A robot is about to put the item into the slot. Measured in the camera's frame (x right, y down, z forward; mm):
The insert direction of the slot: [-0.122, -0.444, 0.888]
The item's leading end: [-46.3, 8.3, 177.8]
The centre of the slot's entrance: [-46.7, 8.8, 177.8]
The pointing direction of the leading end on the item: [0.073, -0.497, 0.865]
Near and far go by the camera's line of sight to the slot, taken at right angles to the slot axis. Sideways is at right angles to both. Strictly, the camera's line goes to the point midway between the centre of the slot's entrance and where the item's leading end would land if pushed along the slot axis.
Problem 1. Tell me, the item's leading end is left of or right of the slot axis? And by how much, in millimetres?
right, 0.3 mm

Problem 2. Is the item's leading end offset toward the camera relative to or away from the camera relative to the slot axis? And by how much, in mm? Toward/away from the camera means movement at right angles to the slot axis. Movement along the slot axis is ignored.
toward, 0.5 mm

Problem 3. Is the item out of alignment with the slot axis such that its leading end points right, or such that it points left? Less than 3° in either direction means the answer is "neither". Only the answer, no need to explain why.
right

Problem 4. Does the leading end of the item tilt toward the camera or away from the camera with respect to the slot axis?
toward
